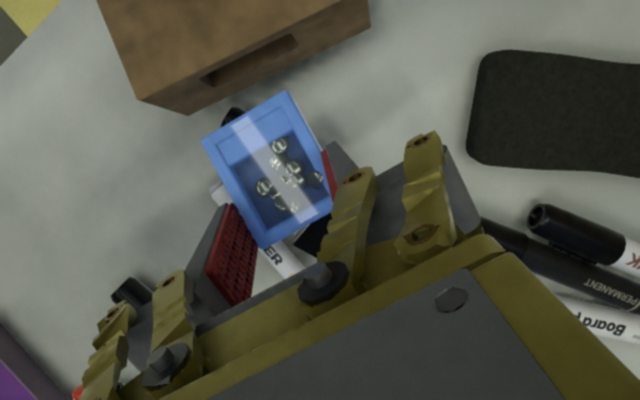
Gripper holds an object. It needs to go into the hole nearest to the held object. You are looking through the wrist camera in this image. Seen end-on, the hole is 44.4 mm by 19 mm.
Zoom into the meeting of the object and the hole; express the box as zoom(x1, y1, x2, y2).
zoom(30, 0, 380, 350)
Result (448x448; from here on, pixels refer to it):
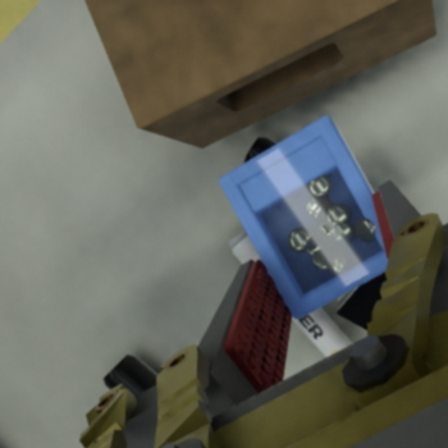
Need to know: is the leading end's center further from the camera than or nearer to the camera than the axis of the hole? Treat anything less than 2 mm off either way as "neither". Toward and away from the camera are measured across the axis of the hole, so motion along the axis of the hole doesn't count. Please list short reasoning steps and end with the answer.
Leading end at (277, 149), hole at (281, 79)
Gap along the axis ≈ 22.1 mm
Pushed straight in, it lands at (252, 90)
Its miss has a component of 0.2 px nearer to the camera
Scale that way ≈ 1.08 px/mm
Offset = 0.2 / 1.08 = 0.2 mm
Answer: neither
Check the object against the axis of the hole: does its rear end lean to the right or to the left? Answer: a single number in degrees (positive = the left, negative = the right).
-6
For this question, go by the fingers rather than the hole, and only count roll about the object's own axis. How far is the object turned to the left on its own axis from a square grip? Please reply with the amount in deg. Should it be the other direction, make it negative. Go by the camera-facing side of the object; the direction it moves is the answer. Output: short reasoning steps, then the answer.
Across its leading end, its midline runs from (224, 181) to (331, 117)
Square in the fingers, that would run from (225, 181) to (331, 117)
So it's rolled about 1° to the right
Answer: -1
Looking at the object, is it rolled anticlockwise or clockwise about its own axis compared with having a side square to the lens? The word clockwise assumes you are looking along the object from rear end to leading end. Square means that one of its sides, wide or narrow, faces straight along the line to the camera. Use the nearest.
Anticlockwise
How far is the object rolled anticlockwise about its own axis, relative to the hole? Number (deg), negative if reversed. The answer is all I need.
-3
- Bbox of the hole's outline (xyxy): [213, 41, 345, 112]
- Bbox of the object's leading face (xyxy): [215, 112, 335, 183]
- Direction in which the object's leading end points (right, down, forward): [-0.48, -0.88, 0.02]
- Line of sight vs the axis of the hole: 70°
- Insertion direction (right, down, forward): [-0.39, -0.92, 0.02]
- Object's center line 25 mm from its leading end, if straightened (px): (305, 217)
